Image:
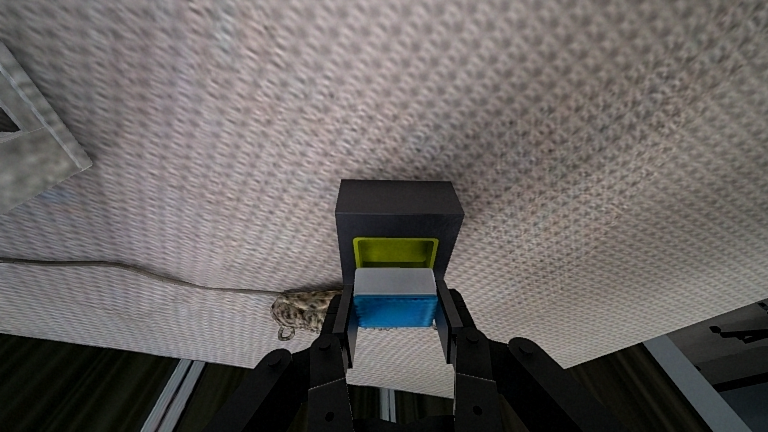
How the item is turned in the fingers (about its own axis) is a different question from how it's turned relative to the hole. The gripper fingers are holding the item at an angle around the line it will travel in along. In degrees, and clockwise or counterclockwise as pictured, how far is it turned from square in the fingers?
5 degrees, clockwise

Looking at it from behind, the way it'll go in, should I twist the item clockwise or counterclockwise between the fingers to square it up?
counterclockwise

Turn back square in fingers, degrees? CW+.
-5°

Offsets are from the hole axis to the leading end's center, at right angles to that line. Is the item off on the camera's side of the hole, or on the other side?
the other side

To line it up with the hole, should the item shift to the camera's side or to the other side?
the camera's side

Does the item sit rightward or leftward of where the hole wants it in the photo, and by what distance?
Leftward, 2 mm

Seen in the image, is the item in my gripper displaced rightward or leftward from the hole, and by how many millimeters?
Leftward, 2 mm
